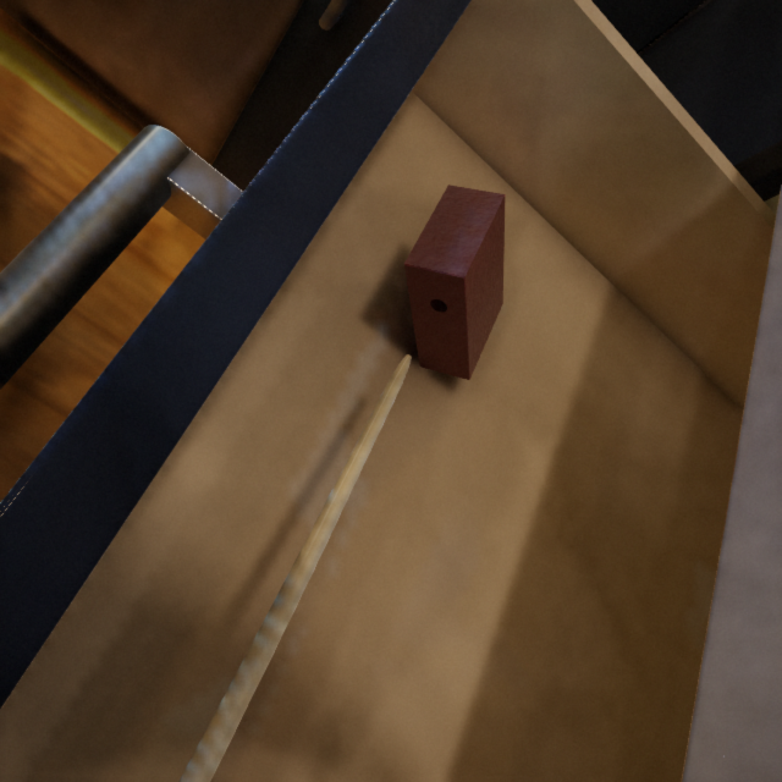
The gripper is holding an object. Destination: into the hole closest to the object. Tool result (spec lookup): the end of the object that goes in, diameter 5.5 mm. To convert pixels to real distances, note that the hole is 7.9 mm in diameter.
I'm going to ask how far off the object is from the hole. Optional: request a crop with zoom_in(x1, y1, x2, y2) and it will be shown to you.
zoom_in(340, 280, 490, 430)
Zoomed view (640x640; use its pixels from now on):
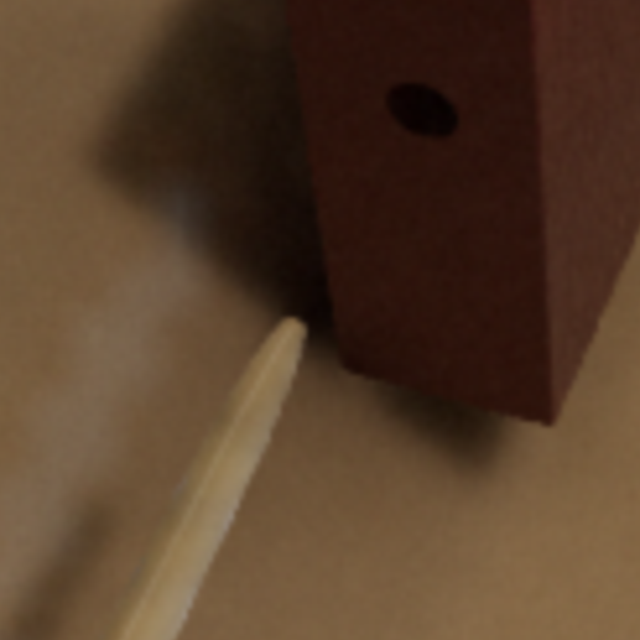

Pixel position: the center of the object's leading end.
[295, 324]

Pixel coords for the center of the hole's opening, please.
[422, 110]

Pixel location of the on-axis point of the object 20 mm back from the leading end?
[228, 456]

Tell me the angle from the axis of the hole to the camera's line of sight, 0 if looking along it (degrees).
53°

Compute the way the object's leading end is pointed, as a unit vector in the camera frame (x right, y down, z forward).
[0.32, -0.63, 0.70]

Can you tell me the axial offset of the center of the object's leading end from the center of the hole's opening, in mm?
32.4 mm

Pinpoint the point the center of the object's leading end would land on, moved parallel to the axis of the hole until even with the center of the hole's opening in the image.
[417, 82]

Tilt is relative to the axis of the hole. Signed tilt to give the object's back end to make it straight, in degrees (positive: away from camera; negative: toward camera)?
+16°

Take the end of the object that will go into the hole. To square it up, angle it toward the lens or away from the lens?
Toward the lens

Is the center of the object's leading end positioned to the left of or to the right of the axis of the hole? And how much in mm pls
Left, 1.7 mm

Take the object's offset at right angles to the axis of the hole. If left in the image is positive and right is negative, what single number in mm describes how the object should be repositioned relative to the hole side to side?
-1.7 mm

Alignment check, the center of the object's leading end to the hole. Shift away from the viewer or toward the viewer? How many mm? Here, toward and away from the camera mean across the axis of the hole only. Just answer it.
Away, 3.8 mm

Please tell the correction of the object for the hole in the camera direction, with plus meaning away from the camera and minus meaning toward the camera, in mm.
+3.8 mm
